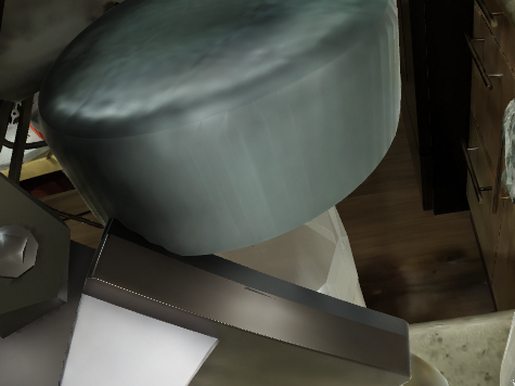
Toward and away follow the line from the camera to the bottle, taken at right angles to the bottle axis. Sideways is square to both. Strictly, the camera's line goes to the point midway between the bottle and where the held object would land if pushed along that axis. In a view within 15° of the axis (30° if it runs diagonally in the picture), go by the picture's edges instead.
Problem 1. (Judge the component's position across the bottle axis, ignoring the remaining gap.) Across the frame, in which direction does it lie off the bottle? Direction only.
right
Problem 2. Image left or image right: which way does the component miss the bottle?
Image right
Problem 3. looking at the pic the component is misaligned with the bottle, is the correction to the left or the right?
to the left
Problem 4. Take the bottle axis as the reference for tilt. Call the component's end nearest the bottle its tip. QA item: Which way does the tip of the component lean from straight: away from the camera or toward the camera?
The tip leans 2° away from the camera.
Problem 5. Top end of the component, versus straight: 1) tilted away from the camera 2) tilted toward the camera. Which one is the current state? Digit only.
2
